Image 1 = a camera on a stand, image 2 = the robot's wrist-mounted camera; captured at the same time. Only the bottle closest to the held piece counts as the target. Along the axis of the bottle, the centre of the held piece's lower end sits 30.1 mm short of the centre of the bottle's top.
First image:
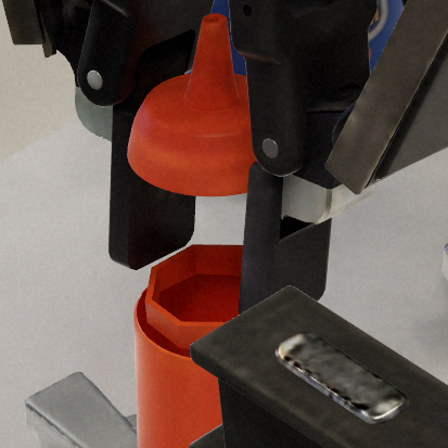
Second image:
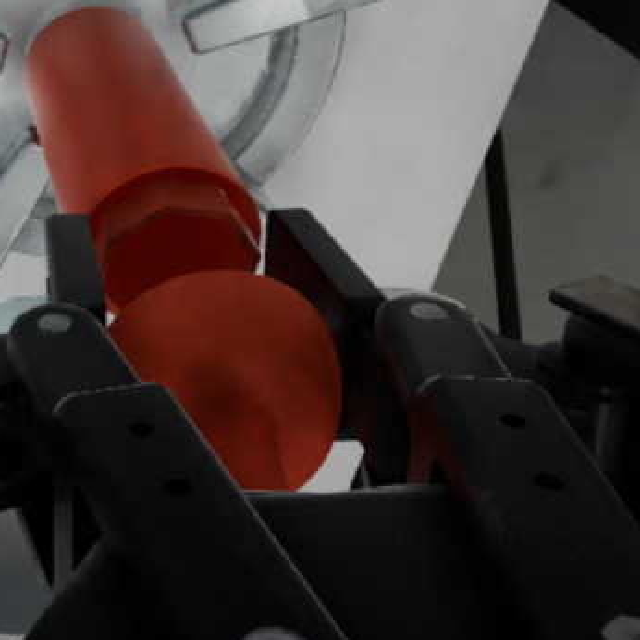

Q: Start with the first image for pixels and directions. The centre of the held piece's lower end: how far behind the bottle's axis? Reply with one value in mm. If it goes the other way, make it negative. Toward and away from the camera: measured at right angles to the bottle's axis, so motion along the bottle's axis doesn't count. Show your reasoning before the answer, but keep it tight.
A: The first image: leading end at [211, 155], bottle at [211, 285]
The second image: leading end at [211, 375], bottle at [178, 274]
Let g be the gap along the axis, d the offset away from the first image's camera, and s the offset to the right in the first image
s ≈ 2.7 mm
In the first image it looks 27.0 mm out along the axis: 0.78 g + 0.63 d = 27.0
In the second image it looks 14.9 mm out along the axis: 0.66 g - 0.68 d - 0.32 s = 14.9
Solving: g = 29.9 mm, d = 5.8 mm
=> +5.8
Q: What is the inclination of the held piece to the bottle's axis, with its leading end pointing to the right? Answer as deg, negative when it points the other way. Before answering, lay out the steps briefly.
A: Leading end at [211, 155]
30 mm back along its center line: [207, 28]
If it were straight, that would be at [200, 38]
The difference has a component of 8.1 px to the right
At about 4.9 px/mm, that's 8.1 / 4.9 = 1.7 mm
Its tail end leans asin(1.7 / 30) = 3° that way, so its leading end points to the left
=> -3
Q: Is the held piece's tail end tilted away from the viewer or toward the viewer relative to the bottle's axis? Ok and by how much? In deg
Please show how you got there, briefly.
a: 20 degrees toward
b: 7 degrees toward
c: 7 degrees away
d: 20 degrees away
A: If it were straight, the held piece would be seen about 53° from end-on
It's seen about 60° from end-on
Its tail end leans 60 - 53 = 7° away from the viewer, so its leading end points toward the viewer
=> c
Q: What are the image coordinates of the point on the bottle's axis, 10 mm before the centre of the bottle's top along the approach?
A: [208, 248]
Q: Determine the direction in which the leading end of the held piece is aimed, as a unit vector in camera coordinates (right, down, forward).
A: [0.02, 0.84, 0.54]
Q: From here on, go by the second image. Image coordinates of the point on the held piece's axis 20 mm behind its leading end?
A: [243, 476]
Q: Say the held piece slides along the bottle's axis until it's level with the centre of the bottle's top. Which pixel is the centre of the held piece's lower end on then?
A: [168, 246]
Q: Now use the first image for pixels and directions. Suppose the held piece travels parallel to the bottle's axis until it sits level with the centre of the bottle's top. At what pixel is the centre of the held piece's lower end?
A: [222, 267]
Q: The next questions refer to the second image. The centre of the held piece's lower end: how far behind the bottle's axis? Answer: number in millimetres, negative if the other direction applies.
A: -6.3
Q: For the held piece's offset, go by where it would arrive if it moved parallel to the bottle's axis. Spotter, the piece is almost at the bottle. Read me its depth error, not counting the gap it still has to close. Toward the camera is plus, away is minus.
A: +6.3 mm
